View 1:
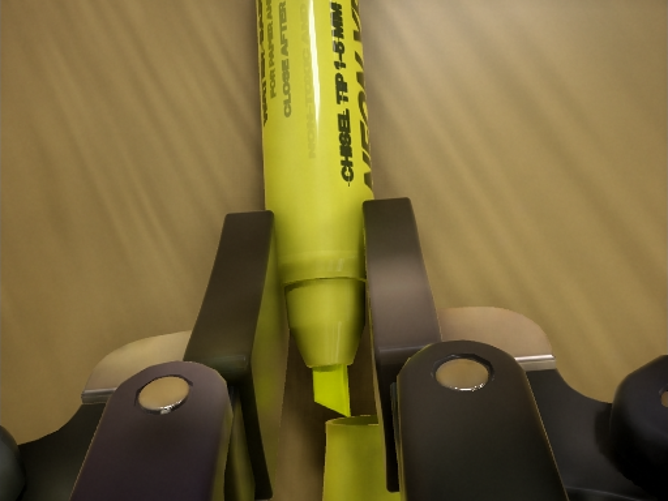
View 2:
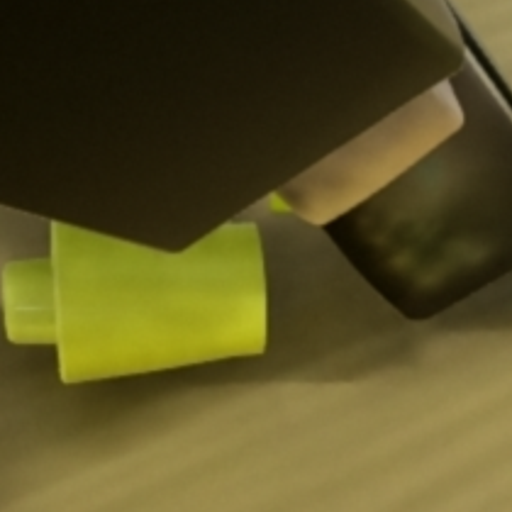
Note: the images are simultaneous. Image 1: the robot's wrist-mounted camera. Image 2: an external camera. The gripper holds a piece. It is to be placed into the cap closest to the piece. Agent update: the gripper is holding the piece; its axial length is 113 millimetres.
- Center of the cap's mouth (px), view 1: (371, 419)
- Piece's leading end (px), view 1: (339, 417)
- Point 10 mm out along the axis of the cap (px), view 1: (367, 356)
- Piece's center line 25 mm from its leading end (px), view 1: (328, 250)
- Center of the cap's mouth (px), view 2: (257, 288)
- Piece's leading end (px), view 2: (269, 193)
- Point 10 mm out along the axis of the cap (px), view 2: (344, 283)
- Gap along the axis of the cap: 2 mm
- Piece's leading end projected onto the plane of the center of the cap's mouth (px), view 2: (254, 194)
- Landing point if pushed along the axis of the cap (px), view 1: (339, 428)
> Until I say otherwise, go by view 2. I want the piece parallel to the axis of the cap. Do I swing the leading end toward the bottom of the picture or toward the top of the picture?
Down
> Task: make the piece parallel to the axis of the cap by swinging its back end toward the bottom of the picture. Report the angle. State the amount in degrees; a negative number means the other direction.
-3
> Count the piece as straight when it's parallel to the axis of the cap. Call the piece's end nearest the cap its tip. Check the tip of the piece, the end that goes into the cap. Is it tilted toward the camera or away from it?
Toward the camera
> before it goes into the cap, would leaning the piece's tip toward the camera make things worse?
yes
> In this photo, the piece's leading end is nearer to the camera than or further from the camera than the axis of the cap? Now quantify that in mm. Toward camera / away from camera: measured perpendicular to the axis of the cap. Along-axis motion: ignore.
3 mm nearer
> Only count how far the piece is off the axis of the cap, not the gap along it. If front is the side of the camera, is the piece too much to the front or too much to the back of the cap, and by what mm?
Too much to the front, 3 mm.
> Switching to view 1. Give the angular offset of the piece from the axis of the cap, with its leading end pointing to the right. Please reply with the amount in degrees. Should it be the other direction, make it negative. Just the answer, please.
0
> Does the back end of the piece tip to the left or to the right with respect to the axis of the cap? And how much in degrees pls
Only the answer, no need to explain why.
0°
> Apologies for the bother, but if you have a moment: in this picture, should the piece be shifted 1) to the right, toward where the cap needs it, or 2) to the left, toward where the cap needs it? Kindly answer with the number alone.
1
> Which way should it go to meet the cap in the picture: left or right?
Right
